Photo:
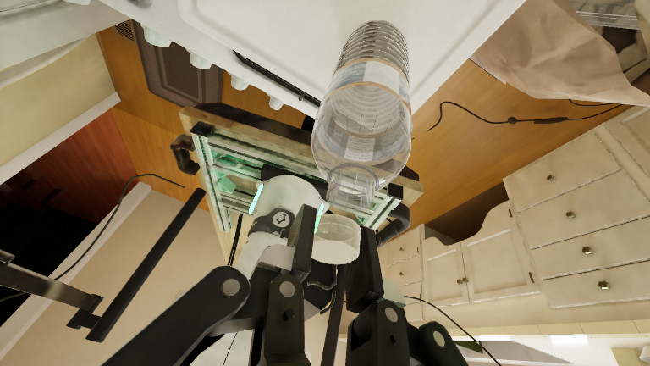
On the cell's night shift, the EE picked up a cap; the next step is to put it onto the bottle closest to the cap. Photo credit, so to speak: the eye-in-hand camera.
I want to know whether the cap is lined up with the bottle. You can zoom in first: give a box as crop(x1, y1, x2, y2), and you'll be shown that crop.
crop(290, 150, 410, 270)
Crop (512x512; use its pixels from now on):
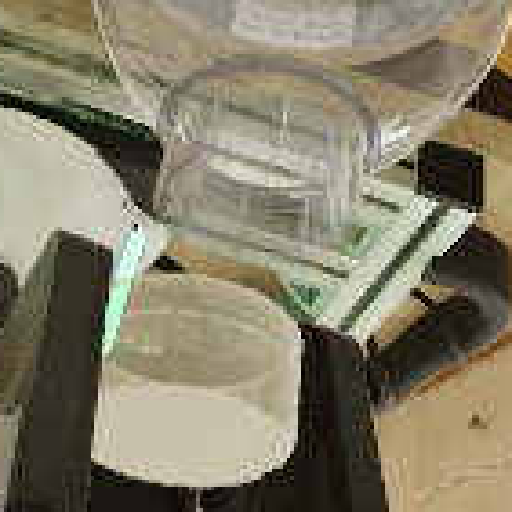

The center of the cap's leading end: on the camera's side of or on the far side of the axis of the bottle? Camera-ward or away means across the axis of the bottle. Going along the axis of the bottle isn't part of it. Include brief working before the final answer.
Leading end at (186, 337), bottle at (255, 209)
Gap along the axis ≈ 12.8 mm
Pushed straight on, it lands at (204, 251)
Its miss has a component of 51.2 px away from the camera
Scale that way ≈ 4.67 px/mm
Offset = 51.2 / 4.67 = 11.0 mm
Answer: Far side

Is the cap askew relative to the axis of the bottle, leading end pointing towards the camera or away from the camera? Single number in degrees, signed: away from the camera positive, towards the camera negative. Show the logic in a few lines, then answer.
If it were straight, the cap would be seen about 61° from end-on
It's seen about 59° from end-on
Its rear end leans 61 - 59 = 2° towards the camera, so its leading end points away from the camera
Answer: 2

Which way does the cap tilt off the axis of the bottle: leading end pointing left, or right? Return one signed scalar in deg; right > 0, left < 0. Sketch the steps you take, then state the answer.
Leading end at (186, 337)
10 mm back along its center line: (178, 413)
If it were straight, that would be at (170, 413)
The difference has a component of 7.7 px right
At about 8.8 px/mm, that's 7.7 / 8.8 = 0.9 mm
Its rear end leans asin(0.9 / 10) = 5° that way, so its leading end points left
Answer: -5

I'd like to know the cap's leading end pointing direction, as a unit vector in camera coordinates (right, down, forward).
[0.12, -0.74, 0.66]

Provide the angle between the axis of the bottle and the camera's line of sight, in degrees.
53

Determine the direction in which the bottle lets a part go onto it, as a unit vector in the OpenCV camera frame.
[0.21, -0.74, 0.64]

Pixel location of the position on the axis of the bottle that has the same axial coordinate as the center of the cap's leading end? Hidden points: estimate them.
(239, 299)
